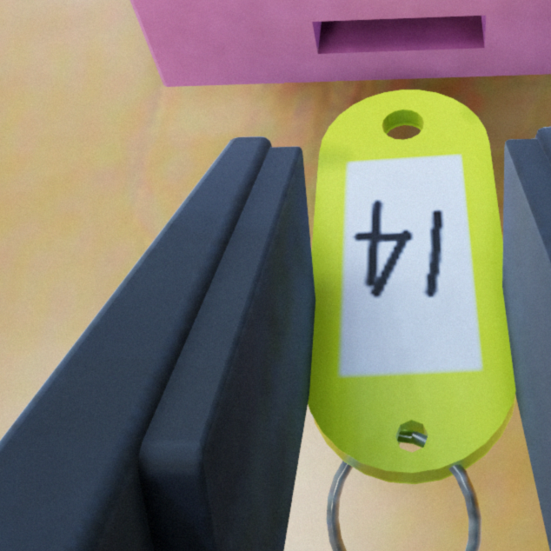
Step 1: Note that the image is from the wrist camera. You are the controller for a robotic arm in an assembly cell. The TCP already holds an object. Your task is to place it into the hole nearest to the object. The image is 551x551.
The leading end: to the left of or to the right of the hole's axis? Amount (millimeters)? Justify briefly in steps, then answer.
Leading end at (402, 97), hole at (399, 35)
Gap along the axis ≈ 10.6 mm
Pushed straight in, it lands at (402, 45)
Its miss has a component of 3.3 px to the right
Scale that way ≈ 7.0 px/mm
Offset = 3.3 / 7.0 = 0.5 mm
Final answer: right, 0.5 mm

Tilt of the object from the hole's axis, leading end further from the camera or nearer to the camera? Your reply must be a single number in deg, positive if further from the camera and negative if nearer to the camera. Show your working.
If it were straight, the object would be seen about 45° from end-on
It's seen about 43° from end-on
Its back end leans 45 - 43 = 2° nearer to the camera, so its leading end points further from the camera
Final answer: 2

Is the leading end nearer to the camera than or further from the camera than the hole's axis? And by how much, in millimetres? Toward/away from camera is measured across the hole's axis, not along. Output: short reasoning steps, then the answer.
Leading end at (402, 97), hole at (399, 35)
Gap along the axis ≈ 10.6 mm
Pushed straight in, it lands at (402, 45)
Its miss has a component of 10.2 px further from the camera
Scale that way ≈ 5.34 px/mm
Offset = 10.2 / 5.34 = 1.9 mm
Final answer: further, 1.9 mm

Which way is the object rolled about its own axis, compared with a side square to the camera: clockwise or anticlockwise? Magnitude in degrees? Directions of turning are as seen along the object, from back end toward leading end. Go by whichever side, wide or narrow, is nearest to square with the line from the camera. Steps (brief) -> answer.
Across its leading end, its midline runs from (363, 100) to (442, 94)
Square to the camera, that would run from (363, 98) to (442, 96)
So it's rolled about 3° anticlockwise
Final answer: anticlockwise, 3 degrees

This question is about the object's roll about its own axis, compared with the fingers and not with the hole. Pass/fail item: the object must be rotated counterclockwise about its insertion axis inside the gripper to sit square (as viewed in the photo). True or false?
False

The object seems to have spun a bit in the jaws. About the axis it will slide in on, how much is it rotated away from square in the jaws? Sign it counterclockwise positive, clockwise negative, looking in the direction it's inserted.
3°

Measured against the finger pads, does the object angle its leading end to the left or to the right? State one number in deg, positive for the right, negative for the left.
0
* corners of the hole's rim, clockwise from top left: (312, 21), (486, 15), (484, 48), (317, 53)
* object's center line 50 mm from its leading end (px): (413, 484)
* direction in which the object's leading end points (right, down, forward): [-0.01, -0.73, 0.69]
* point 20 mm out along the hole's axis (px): (399, 140)
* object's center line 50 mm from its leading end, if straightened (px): (401, 490)
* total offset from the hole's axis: 2.0 mm
